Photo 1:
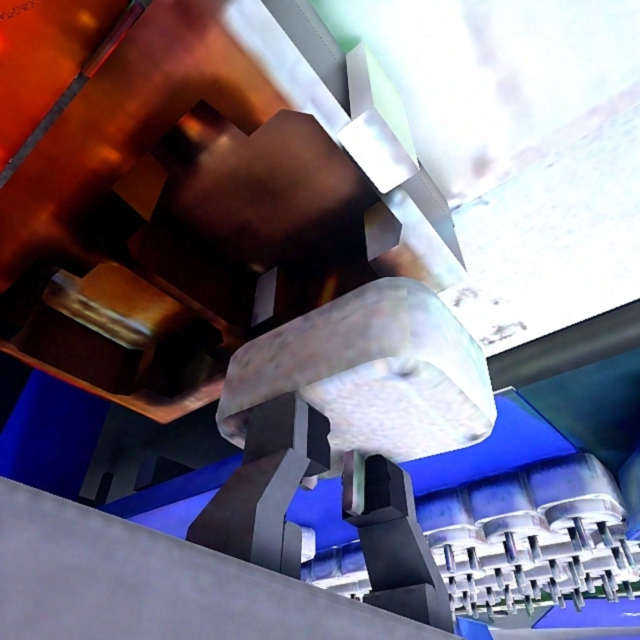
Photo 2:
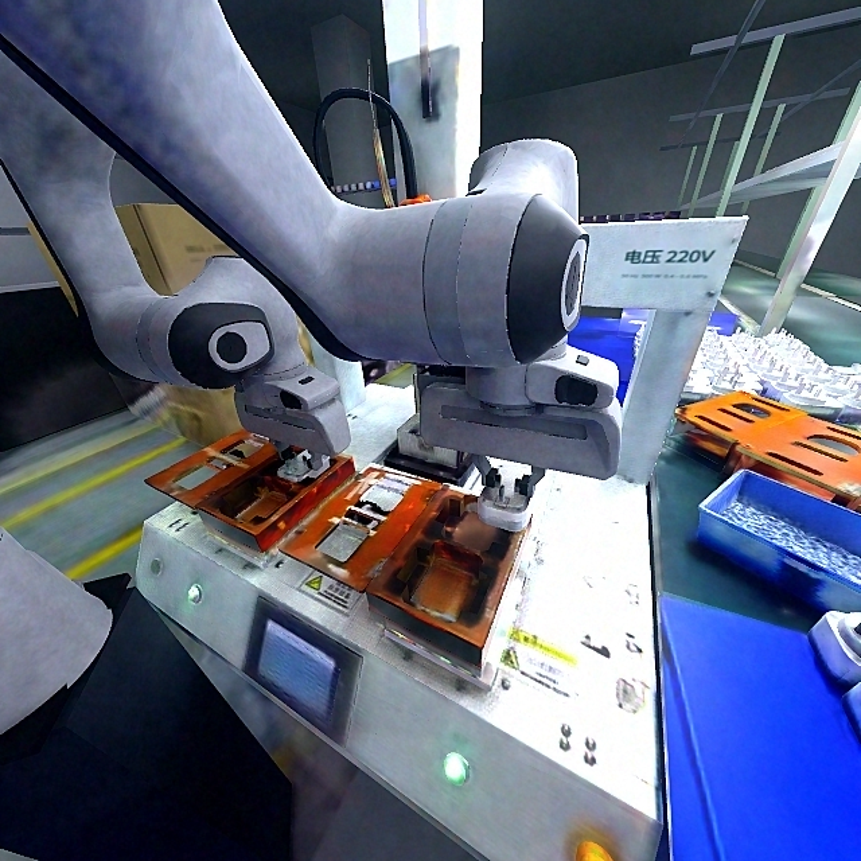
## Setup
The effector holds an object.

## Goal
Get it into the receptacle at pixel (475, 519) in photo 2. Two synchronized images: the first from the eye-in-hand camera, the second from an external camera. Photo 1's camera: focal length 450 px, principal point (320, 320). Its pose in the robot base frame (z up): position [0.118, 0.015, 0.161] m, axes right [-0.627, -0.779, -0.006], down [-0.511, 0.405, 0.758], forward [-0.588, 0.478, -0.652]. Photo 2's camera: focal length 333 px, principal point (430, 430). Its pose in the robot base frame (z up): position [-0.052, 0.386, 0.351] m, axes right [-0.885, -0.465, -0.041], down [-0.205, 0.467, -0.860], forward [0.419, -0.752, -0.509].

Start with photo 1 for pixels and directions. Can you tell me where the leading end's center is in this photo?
(351, 354)

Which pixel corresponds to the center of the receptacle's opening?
(263, 243)

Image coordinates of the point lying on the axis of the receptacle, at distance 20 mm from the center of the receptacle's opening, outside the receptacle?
(258, 283)

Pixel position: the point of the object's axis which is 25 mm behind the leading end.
(349, 419)

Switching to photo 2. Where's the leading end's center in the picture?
(508, 505)

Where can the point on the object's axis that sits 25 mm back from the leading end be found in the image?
(509, 489)

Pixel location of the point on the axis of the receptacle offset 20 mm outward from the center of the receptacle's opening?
(475, 508)

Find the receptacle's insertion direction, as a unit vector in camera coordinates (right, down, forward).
[0.04, 0.86, 0.51]

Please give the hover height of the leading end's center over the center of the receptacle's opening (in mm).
31.4

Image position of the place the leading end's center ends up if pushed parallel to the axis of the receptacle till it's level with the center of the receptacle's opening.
(506, 524)

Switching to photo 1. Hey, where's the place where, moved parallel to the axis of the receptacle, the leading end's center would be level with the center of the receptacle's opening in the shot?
(348, 289)

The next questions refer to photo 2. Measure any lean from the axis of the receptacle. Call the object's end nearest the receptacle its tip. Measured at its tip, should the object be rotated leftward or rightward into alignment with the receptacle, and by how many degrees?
Leftward, 4°

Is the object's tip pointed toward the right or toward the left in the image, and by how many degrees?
Toward the right, 4°

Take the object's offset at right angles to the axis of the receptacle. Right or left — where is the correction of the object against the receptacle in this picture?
Left

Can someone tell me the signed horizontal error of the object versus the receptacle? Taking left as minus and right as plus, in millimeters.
+38.7 mm

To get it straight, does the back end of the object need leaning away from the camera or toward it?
Away from the camera

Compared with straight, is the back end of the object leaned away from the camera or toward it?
Toward the camera

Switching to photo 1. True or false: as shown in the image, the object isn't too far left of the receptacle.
True

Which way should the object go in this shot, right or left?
It should go left.
